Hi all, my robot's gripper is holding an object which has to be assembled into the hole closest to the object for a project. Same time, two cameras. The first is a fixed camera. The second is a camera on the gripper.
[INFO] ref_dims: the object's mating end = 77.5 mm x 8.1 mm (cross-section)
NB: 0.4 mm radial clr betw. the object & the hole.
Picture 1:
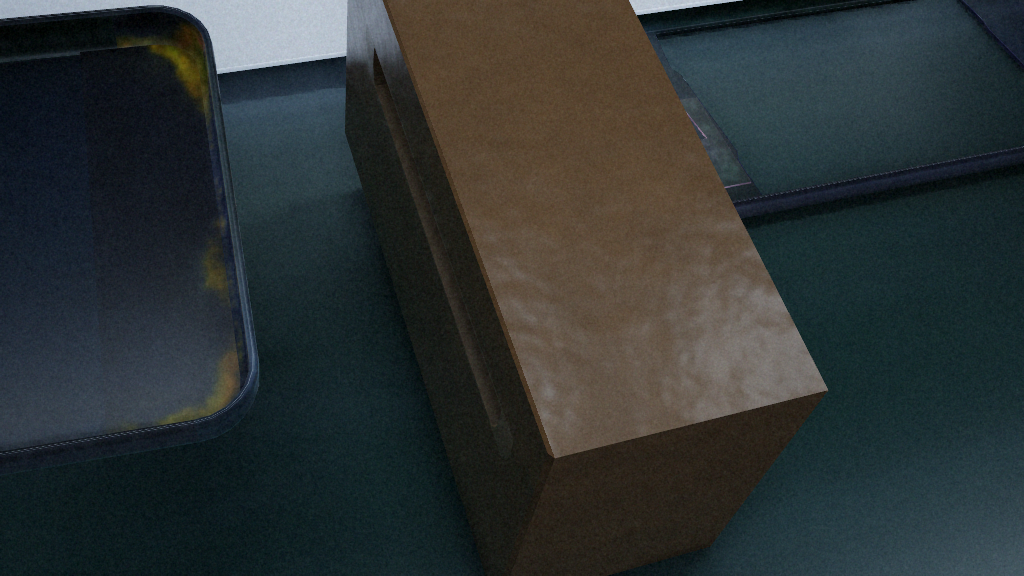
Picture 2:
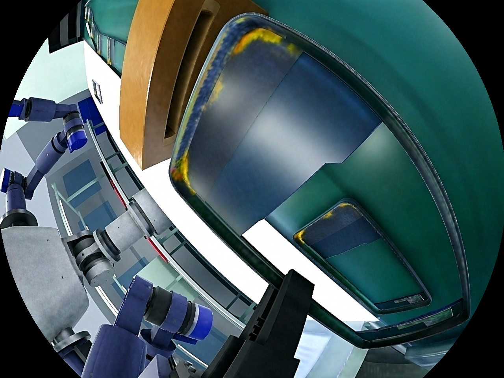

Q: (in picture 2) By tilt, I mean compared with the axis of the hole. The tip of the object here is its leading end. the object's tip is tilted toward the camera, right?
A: yes
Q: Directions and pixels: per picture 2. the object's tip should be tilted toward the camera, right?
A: no
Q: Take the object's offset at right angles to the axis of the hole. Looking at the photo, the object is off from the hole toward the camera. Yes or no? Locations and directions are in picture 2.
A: Yes
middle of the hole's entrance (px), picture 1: (429, 226)
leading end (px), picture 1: (235, 197)
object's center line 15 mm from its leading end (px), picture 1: (134, 210)
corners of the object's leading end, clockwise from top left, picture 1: (208, 16), (213, 49), (267, 408), (263, 383)
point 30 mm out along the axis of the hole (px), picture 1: (256, 258)
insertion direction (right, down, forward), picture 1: [0.94, -0.19, 0.27]
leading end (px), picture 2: (191, 110)
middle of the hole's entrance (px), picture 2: (183, 79)
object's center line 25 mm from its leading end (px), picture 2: (240, 155)
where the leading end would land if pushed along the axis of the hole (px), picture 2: (153, 80)
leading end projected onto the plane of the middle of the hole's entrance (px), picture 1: (439, 163)
